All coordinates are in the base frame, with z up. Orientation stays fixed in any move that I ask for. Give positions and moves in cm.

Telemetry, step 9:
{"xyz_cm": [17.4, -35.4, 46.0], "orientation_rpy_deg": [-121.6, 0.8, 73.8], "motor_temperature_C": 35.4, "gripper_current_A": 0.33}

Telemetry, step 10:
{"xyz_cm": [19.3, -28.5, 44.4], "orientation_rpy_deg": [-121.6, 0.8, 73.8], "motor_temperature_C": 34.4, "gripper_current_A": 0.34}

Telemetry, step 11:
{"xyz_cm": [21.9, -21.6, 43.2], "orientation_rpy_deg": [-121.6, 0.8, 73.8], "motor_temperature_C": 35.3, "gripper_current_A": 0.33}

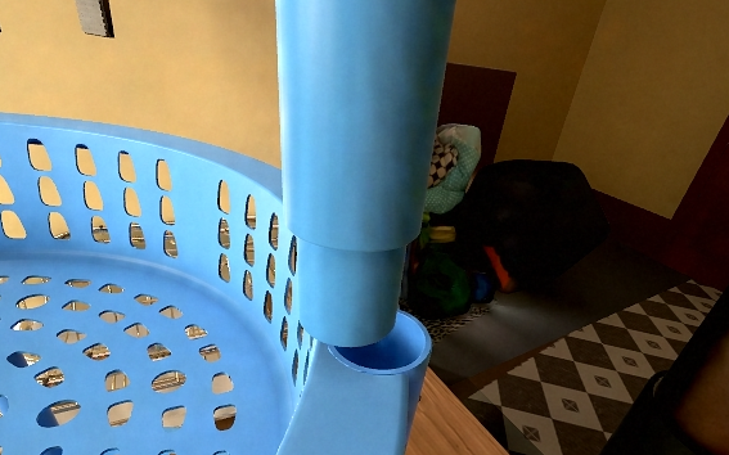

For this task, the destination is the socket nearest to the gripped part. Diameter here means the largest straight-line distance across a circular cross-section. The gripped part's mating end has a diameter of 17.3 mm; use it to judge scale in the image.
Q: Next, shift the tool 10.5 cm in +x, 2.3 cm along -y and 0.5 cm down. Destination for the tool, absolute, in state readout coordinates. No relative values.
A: [32.4, -23.9, 42.7]
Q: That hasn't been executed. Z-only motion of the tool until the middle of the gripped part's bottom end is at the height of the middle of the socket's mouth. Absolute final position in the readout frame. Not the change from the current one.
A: [21.9, -21.6, 42.3]
